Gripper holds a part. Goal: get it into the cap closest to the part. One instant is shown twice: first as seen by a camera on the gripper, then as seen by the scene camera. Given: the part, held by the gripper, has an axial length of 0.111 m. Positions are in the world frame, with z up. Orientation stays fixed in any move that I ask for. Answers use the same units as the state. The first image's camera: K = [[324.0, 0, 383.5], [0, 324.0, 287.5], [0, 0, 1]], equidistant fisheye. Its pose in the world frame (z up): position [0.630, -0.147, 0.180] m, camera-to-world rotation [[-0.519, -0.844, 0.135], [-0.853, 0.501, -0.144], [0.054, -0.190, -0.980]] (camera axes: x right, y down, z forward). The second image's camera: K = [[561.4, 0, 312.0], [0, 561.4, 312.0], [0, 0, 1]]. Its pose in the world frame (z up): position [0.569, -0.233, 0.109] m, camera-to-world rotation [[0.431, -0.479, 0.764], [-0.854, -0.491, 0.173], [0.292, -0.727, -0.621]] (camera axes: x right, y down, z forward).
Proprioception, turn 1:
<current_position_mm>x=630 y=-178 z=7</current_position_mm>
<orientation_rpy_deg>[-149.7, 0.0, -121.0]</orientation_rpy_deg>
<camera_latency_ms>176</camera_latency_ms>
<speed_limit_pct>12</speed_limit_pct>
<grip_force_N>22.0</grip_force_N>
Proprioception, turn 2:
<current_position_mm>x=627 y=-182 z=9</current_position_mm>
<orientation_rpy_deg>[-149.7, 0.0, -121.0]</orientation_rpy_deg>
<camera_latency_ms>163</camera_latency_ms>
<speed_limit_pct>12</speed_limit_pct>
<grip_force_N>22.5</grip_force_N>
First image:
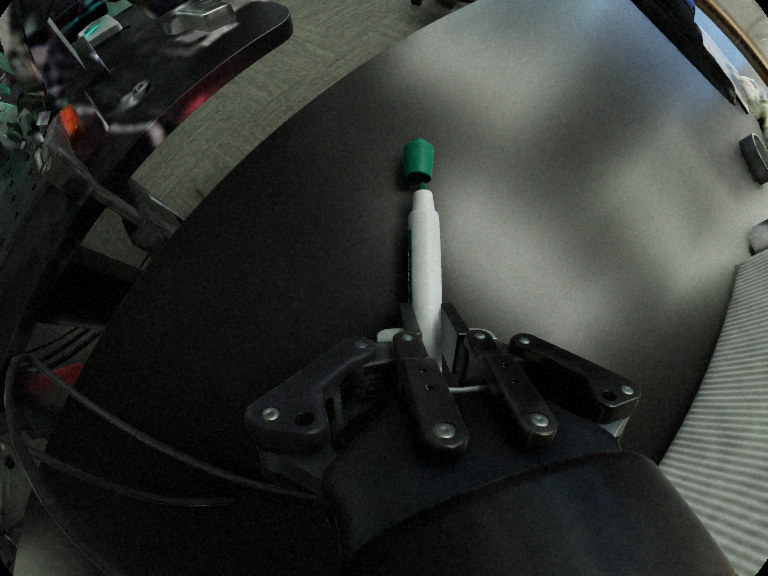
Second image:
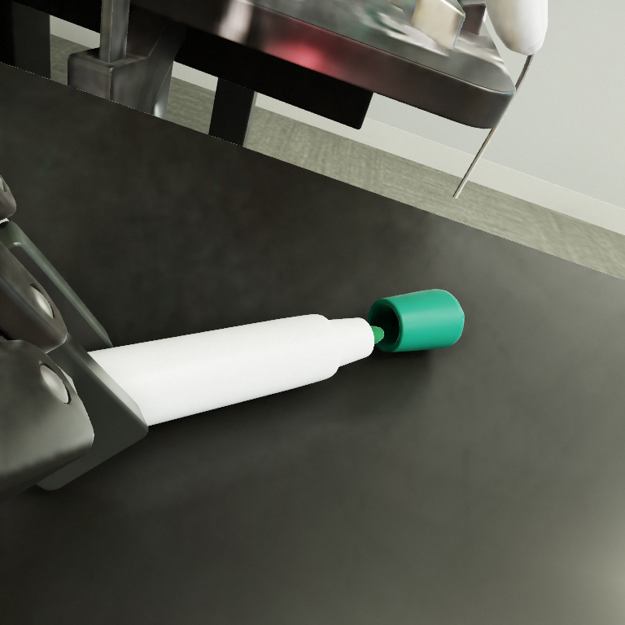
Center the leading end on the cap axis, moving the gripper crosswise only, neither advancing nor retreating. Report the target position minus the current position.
x=2 y=3 z=-1
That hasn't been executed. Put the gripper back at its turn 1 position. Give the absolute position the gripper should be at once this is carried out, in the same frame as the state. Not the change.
x=630 y=-178 z=7
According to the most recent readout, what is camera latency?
163 ms
